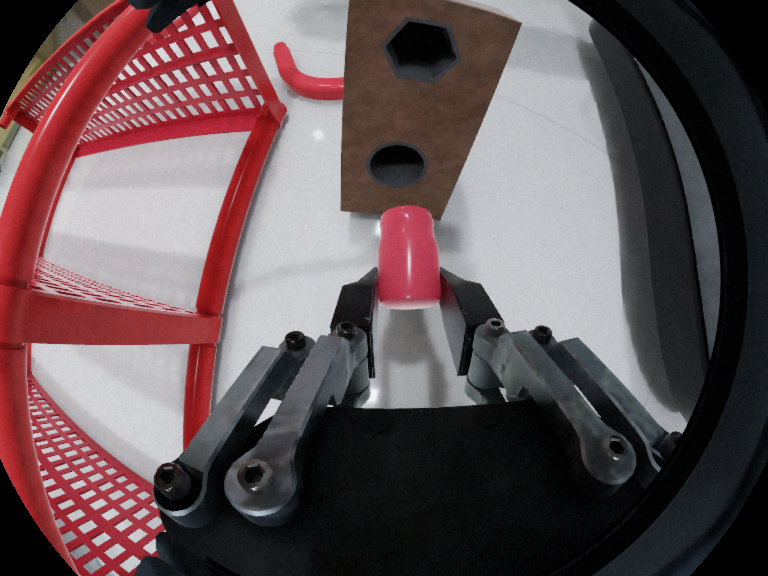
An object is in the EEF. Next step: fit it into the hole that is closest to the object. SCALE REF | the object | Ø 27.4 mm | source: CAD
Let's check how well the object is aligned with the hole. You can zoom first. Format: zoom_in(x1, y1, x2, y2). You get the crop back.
zoom_in(250, 60, 510, 320)
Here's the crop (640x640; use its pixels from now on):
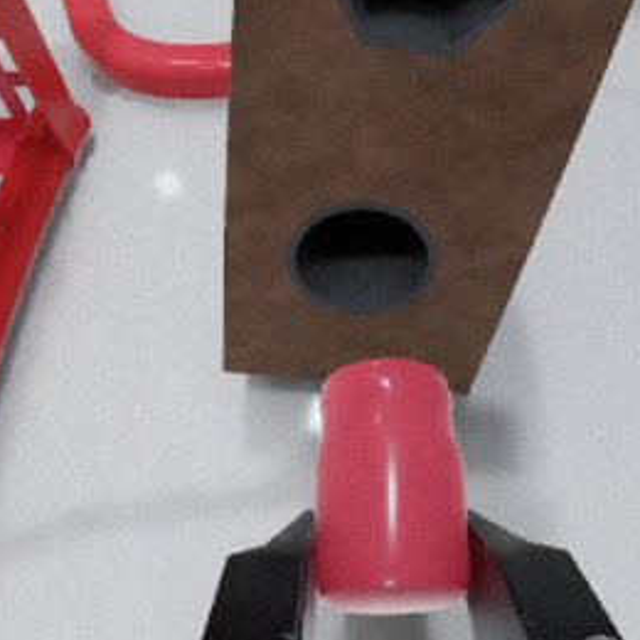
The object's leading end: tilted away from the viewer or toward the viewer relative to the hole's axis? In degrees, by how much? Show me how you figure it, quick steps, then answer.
If it were straight, the object would be seen about 50° from end-on
It's seen about 64° from end-on
Its tail end leans 64 - 50 = 14° away from the viewer, so its leading end points toward the viewer
Answer: 14 degrees toward
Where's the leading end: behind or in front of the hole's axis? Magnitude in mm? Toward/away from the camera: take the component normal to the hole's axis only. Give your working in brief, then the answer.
Leading end at (384, 386), hole at (362, 262)
Gap along the axis ≈ 33.7 mm
Pushed straight in, it lands at (380, 272)
Its miss has a component of 10.7 px away from the viewer
Scale that way ≈ 3.39 px/mm
Offset = 10.7 / 3.39 = 3.2 mm
Answer: 3.2 mm behind
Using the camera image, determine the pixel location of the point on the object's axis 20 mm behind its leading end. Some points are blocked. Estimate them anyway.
(389, 485)
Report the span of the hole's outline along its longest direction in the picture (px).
133
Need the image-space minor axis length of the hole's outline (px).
99
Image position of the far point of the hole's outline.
(364, 309)
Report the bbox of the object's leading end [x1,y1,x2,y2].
[322, 357, 445, 411]
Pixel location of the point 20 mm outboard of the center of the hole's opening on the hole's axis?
(363, 325)
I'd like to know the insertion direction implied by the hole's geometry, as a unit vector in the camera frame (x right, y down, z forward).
[0.02, -0.90, 0.44]
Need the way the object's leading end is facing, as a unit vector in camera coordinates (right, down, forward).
[-0.02, -0.98, 0.21]
